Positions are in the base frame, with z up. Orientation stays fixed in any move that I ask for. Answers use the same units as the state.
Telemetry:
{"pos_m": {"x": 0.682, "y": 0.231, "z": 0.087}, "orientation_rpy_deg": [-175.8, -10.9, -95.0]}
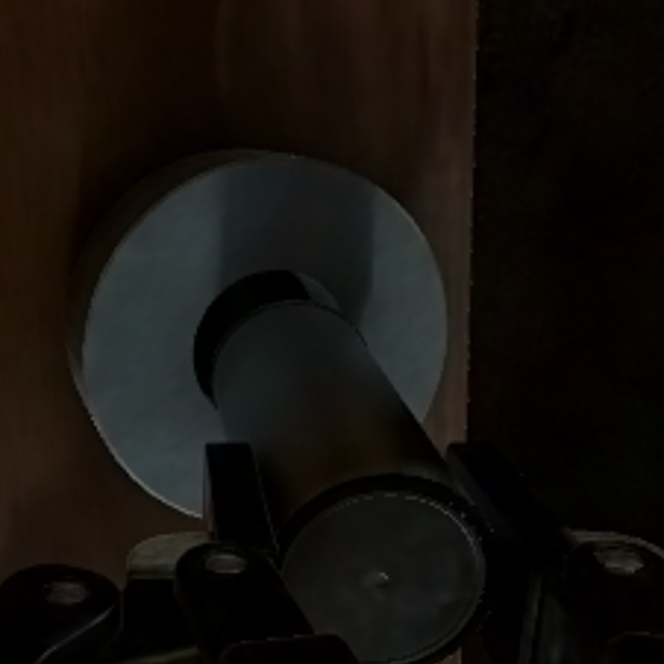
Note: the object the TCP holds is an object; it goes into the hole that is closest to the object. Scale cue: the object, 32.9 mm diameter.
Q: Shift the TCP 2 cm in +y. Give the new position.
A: {"x": 0.682, "y": 0.251, "z": 0.087}
